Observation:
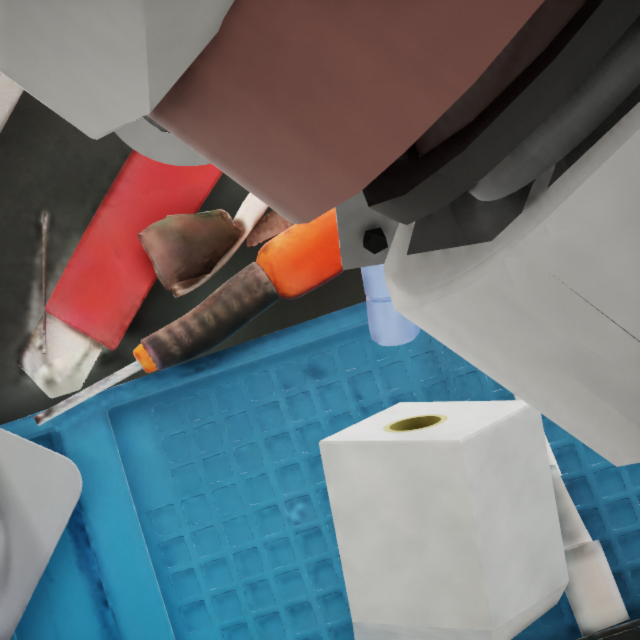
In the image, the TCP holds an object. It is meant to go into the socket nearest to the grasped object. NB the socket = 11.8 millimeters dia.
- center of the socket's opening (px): (415, 423)
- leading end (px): (396, 339)
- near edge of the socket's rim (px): (416, 429)
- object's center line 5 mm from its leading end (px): (393, 318)
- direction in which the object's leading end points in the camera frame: [0.17, 0.94, 0.30]
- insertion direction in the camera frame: [0.18, 0.97, 0.17]
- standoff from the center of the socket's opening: 20.2 mm
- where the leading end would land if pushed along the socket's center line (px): (412, 427)
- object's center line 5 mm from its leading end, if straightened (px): (392, 317)
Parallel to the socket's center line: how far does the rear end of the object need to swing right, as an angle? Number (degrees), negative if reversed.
-1
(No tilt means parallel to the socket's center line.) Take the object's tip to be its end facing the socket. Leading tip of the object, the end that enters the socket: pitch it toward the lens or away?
Toward the lens
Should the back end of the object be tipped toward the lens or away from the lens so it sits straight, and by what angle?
Away from the lens, 8°
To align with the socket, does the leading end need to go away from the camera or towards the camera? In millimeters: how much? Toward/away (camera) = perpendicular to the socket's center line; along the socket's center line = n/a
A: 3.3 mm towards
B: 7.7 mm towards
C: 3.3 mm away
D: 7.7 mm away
C
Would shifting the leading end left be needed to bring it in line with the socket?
no
